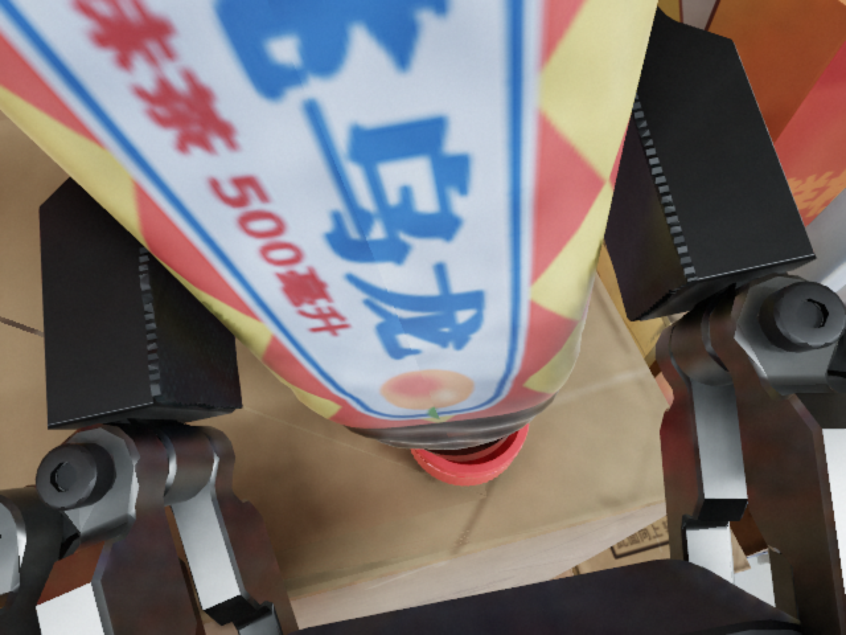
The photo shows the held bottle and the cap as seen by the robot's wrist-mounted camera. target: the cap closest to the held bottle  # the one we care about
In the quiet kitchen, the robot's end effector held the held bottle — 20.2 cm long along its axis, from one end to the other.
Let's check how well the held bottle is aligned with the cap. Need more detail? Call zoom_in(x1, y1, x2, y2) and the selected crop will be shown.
zoom_in(220, 115, 740, 635)
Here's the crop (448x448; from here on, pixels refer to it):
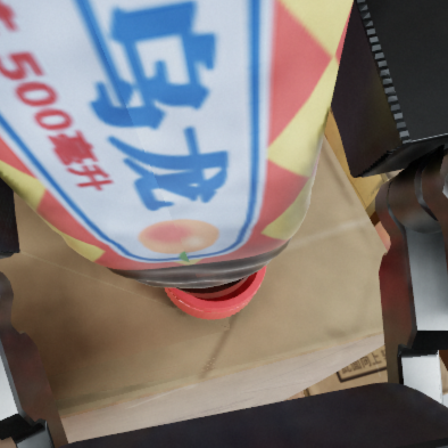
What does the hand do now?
Tilt the held bottle's top 10° right and 4° away from the camera, pivoting on its lower end. Move the held bottle 2 mm right and 1 mm away from the camera. Then slide it straight in.
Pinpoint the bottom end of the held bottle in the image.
[208, 251]
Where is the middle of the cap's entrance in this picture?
[212, 255]
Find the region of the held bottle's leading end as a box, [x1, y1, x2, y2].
[162, 208, 255, 298]
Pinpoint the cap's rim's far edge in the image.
[221, 214]
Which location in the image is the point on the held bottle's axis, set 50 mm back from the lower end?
[189, 184]
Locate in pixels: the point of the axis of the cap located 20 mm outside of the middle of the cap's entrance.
[218, 231]
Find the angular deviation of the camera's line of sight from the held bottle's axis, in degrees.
21°
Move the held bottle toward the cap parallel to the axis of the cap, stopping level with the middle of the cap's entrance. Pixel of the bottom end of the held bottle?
[207, 256]
